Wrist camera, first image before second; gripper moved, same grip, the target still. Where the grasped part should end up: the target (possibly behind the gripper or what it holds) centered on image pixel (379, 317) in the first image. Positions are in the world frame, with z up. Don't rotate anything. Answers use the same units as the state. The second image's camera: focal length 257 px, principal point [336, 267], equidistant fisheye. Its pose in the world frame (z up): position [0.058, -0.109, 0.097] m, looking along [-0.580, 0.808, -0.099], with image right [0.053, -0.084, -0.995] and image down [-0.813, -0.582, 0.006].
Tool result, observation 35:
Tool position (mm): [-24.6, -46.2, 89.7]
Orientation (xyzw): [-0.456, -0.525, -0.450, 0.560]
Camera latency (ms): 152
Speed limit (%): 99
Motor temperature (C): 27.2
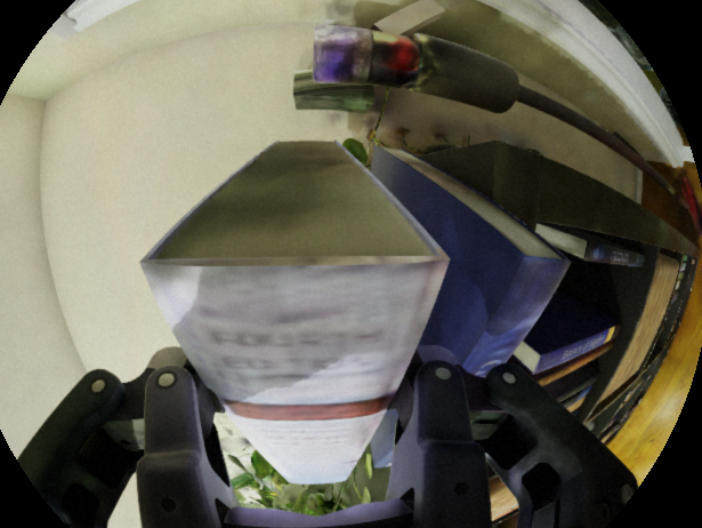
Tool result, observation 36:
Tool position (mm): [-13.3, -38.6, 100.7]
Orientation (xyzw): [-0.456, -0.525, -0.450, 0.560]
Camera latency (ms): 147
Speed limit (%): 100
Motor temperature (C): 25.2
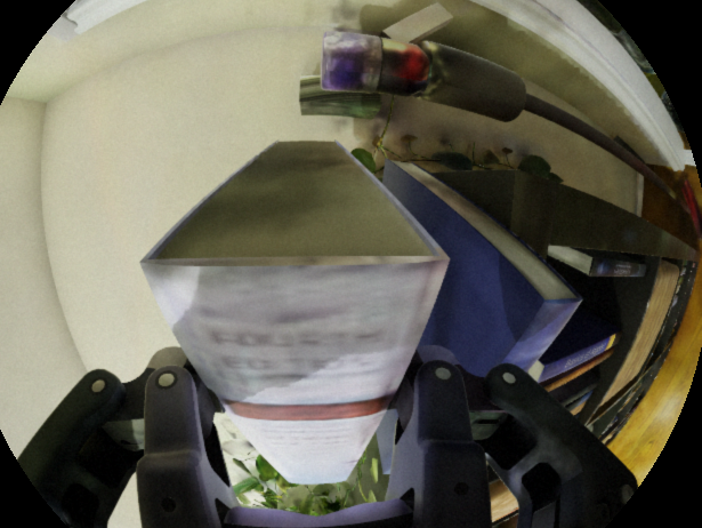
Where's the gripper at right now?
[-13.3, -38.6, 100.7]

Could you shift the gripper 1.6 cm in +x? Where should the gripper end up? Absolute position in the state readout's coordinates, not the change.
[2.7, -38.6, 100.7]

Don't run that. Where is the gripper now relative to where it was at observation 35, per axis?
[11.3, 7.6, 11.0]
